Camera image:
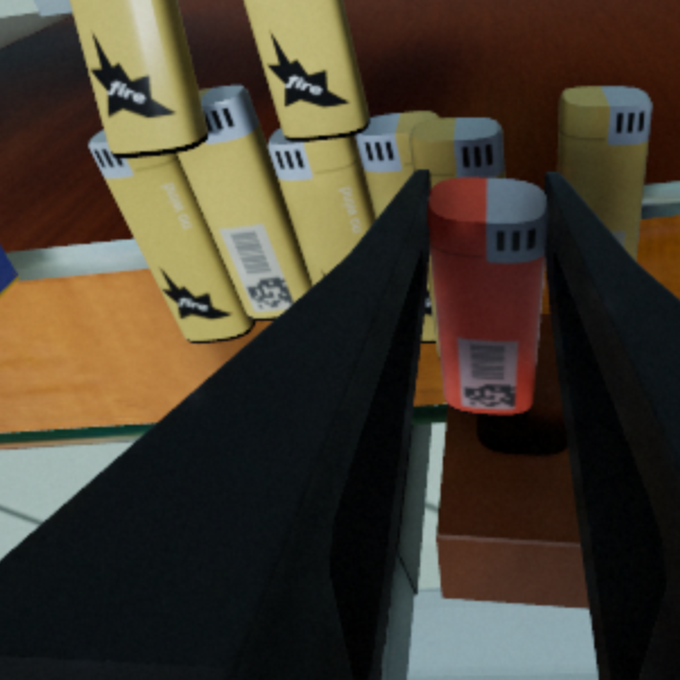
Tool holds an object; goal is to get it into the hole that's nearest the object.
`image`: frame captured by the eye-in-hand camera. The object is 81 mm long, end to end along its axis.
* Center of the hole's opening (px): (523, 428)
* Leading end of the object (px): (488, 391)
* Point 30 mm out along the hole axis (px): (522, 351)
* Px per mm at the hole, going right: 3.6
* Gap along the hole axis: 10.0 mm

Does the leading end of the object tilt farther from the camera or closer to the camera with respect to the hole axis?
Farther

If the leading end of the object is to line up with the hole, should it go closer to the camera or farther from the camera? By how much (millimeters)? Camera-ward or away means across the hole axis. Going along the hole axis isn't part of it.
Closer, 2.7 mm

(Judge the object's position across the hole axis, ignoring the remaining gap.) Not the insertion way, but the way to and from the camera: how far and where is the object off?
2.7 mm too far from the camera
